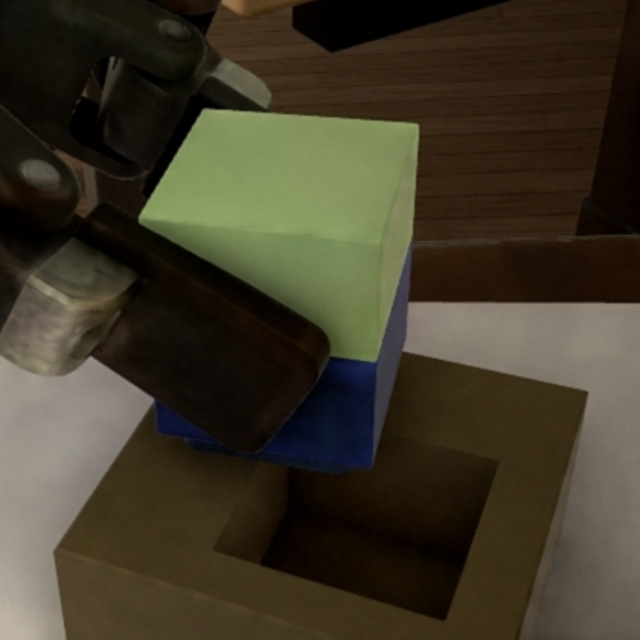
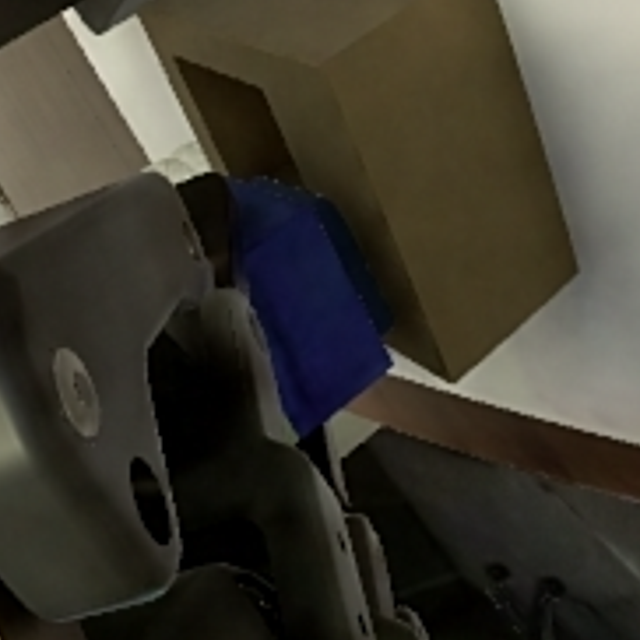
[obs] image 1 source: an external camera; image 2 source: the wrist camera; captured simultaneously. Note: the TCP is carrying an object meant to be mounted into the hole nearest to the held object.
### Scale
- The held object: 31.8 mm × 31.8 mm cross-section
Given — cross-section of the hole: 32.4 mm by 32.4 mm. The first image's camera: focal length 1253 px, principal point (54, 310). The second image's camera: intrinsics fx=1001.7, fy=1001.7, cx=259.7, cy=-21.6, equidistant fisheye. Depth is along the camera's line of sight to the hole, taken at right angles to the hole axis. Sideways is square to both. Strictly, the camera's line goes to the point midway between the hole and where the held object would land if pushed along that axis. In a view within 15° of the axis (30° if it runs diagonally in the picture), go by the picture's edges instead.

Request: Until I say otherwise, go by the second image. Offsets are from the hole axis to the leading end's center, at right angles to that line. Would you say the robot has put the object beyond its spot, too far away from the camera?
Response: No
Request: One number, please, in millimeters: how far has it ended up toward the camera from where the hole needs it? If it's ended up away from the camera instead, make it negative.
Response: +6.1 mm
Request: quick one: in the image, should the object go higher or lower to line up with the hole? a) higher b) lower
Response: a
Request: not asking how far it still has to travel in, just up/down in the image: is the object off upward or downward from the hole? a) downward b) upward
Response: a
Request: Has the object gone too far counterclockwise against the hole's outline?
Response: Yes
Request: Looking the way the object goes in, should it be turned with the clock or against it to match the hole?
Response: With it
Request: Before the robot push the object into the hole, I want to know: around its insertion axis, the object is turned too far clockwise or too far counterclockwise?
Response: Too far counterclockwise
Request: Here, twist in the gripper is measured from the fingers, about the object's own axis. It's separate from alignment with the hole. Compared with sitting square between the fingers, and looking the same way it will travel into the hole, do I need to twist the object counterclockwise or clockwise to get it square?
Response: clockwise
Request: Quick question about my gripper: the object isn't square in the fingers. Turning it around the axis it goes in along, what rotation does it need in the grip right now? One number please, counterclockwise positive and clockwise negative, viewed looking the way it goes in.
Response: -6.4°
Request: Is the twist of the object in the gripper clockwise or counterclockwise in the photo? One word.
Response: counterclockwise
